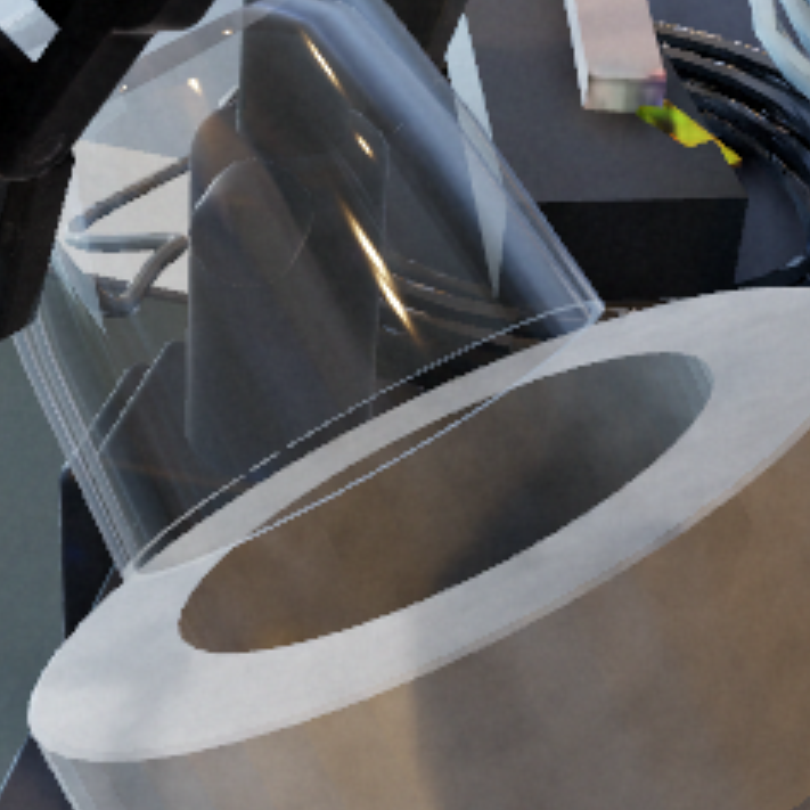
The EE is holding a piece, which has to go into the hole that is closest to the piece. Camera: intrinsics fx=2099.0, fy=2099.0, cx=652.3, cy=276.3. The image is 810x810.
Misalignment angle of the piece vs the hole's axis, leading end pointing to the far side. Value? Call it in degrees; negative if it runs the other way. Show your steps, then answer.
If it were straight, the piece would be seen about 77° from end-on
It's seen about 83° from end-on
Its tail end leans 83 - 77 = 6° to the far side, so its leading end points to the near side
=> -6

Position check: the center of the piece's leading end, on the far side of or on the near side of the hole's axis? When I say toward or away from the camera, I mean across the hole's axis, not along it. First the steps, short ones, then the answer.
Leading end at [365, 434], hole at [446, 491]
Gap along the axis ≈ 9.5 mm
Pushed straight in, it lands at [394, 492]
Its miss has a component of 21.9 px to the far side
Scale that way ≈ 1.86 px/mm
Offset = 21.9 / 1.86 = 11.8 mm
=> far side

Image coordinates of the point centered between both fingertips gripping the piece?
[162, 201]

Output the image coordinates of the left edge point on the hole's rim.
[177, 626]

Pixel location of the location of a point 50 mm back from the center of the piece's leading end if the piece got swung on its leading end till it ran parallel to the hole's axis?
[206, 115]
